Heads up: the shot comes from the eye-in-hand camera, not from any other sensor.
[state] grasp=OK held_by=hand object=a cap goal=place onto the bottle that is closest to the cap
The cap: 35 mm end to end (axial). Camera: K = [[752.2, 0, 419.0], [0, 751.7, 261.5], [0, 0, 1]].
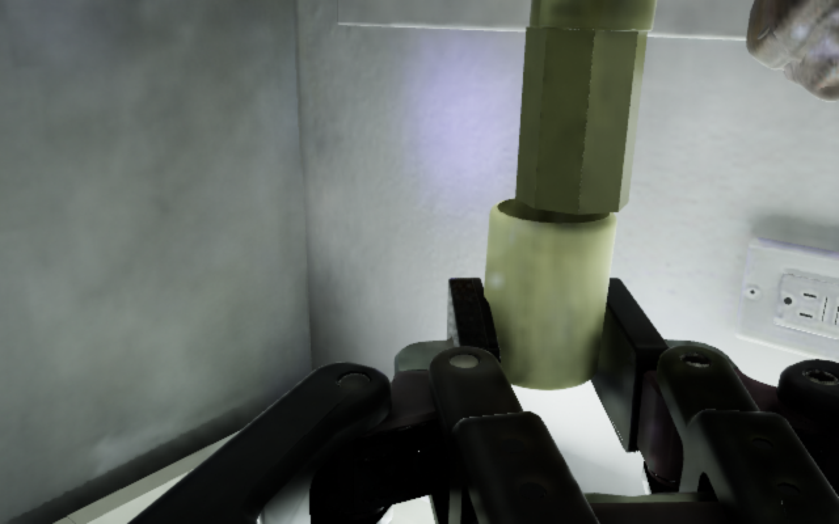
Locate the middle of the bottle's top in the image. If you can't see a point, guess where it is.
(571, 200)
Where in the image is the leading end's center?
(553, 208)
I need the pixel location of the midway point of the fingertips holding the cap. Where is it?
(529, 317)
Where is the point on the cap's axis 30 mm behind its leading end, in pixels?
(542, 347)
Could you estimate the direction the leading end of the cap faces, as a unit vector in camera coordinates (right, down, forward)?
[0.02, -0.95, -0.31]
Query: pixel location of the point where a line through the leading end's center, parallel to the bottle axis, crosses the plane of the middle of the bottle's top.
(554, 191)
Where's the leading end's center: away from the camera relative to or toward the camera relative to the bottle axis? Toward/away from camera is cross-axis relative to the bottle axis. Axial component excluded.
away
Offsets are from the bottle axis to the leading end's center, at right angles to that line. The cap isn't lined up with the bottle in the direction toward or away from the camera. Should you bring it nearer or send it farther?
Nearer
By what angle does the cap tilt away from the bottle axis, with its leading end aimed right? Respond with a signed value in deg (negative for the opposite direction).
0
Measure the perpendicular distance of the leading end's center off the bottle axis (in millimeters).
7.9 mm
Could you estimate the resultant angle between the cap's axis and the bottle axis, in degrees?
0 deg
